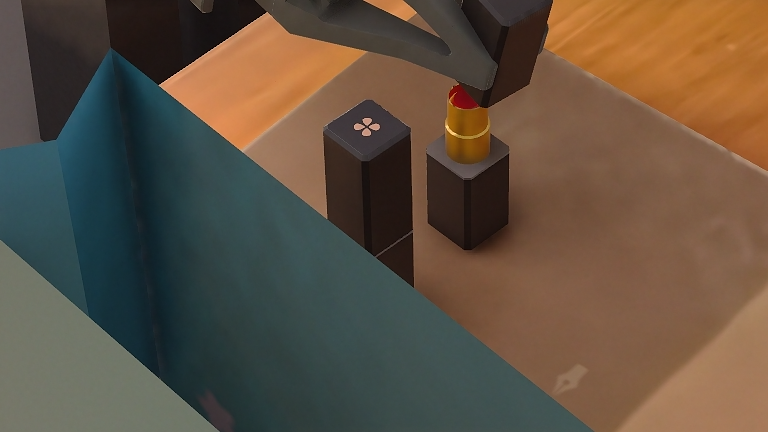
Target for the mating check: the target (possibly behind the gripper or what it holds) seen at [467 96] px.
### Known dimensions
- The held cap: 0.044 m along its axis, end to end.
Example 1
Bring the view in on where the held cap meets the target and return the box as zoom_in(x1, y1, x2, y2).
zoom_in(400, 0, 570, 170)
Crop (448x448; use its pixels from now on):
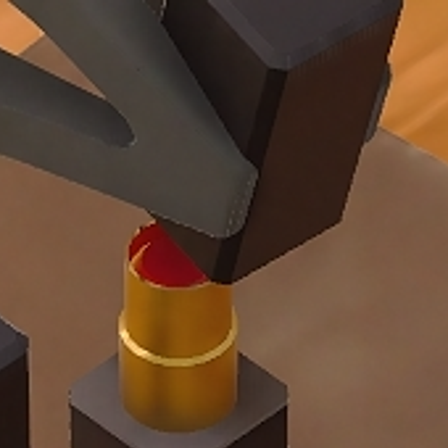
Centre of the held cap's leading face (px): (231, 194)
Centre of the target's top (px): (178, 253)
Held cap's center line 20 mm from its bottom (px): (258, 94)
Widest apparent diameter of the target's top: 109 px
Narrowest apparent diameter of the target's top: 74 px
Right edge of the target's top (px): (233, 253)
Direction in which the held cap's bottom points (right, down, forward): [-0.13, 0.55, 0.82]

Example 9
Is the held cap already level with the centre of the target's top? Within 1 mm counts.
No
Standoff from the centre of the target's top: 8.5 mm
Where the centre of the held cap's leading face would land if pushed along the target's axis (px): (231, 246)
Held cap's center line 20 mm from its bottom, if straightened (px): (232, 71)
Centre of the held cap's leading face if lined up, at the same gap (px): (178, 202)

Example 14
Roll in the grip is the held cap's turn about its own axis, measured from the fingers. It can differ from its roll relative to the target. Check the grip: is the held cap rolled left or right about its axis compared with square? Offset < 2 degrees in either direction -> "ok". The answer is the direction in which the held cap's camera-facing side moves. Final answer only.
Left

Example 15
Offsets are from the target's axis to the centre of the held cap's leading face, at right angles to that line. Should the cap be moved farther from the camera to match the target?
No

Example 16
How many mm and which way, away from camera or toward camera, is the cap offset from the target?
1.3 mm away from the camera.

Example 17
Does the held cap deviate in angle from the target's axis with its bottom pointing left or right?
Left

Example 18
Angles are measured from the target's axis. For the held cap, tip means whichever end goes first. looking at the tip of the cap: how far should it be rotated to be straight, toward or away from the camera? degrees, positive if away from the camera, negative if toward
-10.2°

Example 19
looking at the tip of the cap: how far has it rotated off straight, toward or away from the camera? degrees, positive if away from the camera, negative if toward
+10.2°
